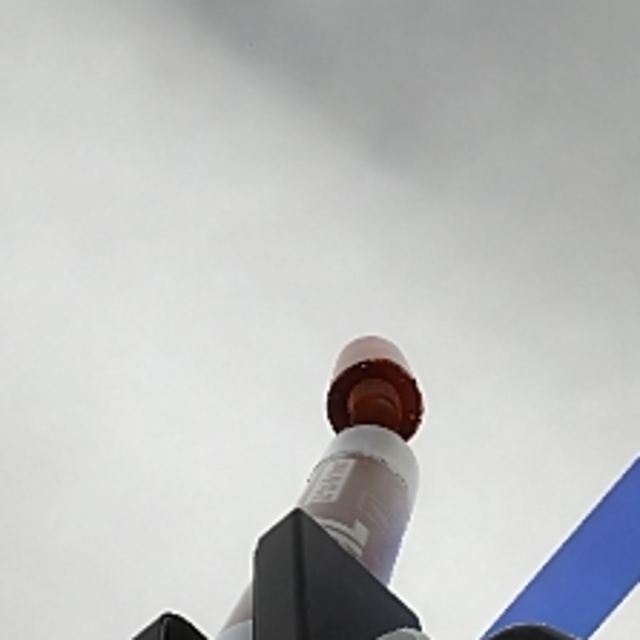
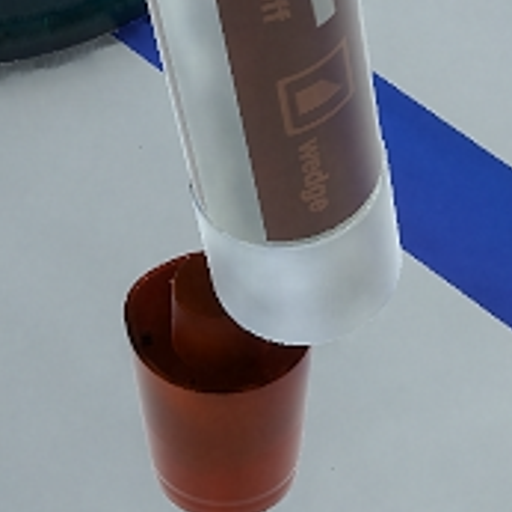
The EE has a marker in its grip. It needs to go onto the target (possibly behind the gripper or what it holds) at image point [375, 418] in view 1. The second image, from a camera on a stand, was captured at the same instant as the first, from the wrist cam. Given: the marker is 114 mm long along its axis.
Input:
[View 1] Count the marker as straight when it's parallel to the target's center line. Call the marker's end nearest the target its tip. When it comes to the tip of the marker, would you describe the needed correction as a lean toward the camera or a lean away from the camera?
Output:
Toward

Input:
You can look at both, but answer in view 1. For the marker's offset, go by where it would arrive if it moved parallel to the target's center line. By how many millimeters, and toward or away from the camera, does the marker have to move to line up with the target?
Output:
8.4 mm toward the camera.

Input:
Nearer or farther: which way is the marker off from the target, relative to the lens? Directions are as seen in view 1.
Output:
Farther

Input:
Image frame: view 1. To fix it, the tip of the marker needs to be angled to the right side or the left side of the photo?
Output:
It needs to be angled to the left side.

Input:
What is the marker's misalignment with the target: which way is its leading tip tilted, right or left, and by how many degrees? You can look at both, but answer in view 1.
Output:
Right, 9 degrees

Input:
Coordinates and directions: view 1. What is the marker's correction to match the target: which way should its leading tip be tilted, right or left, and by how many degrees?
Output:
Left, 9 degrees

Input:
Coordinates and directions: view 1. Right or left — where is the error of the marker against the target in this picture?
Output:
Left

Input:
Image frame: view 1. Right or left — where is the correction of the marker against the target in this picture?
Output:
Right

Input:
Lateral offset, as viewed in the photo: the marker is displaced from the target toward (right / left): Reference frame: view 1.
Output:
Left
